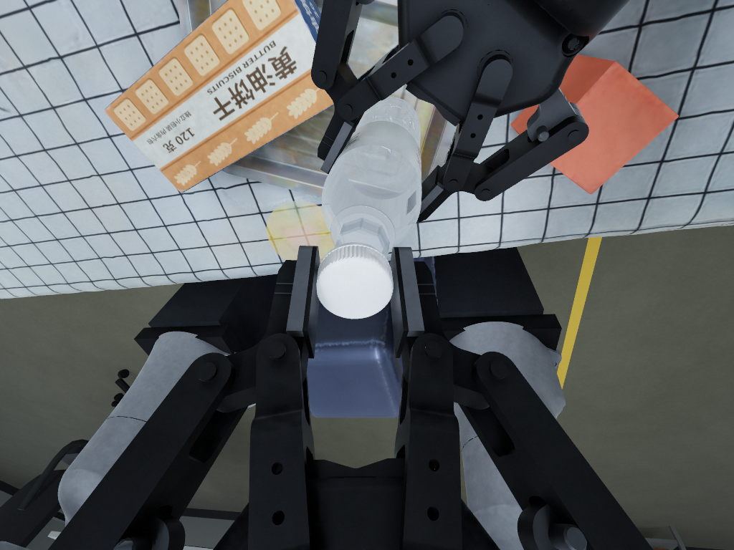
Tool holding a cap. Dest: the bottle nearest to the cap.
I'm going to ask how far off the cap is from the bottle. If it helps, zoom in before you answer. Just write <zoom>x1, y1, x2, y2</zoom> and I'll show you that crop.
<zoom>300, 190, 430, 320</zoom>
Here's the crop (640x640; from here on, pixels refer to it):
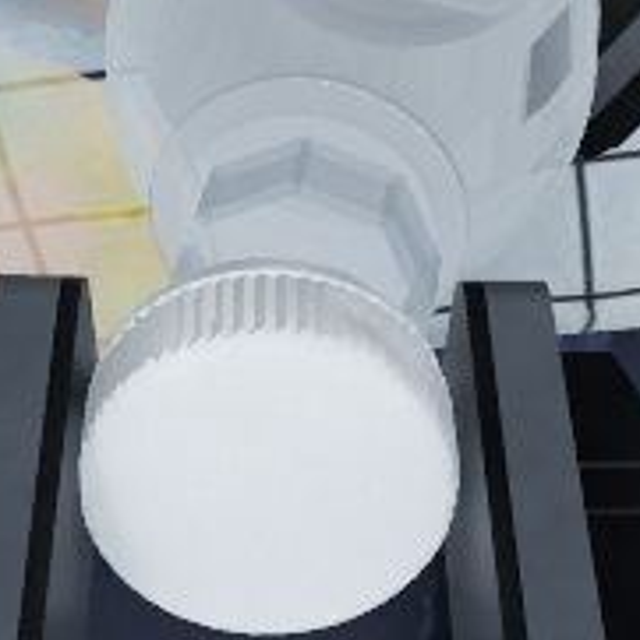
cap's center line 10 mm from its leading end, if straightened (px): (249, 488)
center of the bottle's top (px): (299, 299)
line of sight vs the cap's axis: 34 deg
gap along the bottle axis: 15.9 mm
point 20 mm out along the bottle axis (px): (264, 436)
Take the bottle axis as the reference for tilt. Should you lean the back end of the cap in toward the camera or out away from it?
away
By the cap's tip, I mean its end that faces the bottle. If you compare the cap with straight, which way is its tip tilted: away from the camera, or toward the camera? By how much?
Away from the camera, 6 degrees
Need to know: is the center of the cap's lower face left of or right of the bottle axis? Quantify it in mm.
0.1 mm left
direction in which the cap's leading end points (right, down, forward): [-0.03, -0.56, 0.83]
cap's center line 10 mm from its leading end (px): (269, 483)
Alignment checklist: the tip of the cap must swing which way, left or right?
right
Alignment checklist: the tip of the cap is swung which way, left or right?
left
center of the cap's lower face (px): (269, 411)
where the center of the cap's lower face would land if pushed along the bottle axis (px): (296, 305)
